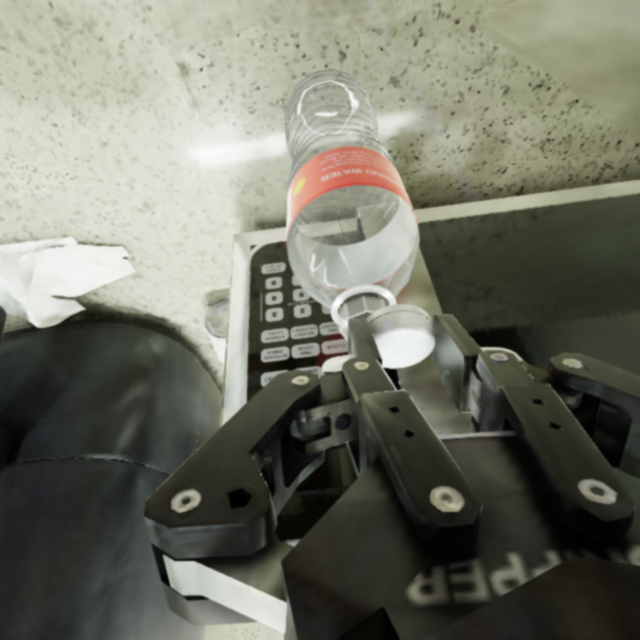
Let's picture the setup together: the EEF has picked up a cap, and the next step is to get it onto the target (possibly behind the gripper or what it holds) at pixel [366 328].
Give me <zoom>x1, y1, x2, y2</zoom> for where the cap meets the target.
<zoom>270, 200, 480, 410</zoom>
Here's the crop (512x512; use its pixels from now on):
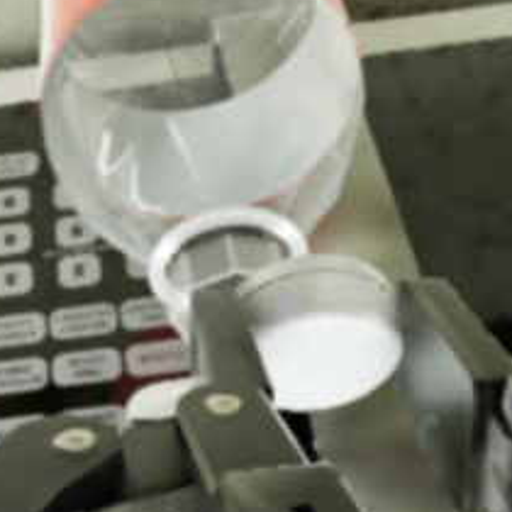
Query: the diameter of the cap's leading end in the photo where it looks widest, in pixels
171 px
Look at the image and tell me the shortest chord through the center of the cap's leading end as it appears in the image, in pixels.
104 px
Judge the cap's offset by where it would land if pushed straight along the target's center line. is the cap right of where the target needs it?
yes
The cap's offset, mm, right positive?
12 mm
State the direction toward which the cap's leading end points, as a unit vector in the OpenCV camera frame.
[-0.06, -0.77, 0.64]
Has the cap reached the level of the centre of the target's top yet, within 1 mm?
No
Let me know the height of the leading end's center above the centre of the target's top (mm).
5 mm
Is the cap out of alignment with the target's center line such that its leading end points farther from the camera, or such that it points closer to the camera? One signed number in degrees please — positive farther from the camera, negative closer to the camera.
1
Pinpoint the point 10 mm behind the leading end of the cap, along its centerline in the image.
(317, 357)
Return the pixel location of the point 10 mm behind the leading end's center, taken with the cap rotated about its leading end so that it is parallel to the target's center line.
(318, 357)
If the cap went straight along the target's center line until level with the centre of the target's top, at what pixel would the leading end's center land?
(300, 286)
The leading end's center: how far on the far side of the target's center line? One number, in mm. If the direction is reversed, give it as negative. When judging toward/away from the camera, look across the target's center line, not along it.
-3
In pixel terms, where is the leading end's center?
(306, 308)
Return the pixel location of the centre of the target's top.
(235, 312)
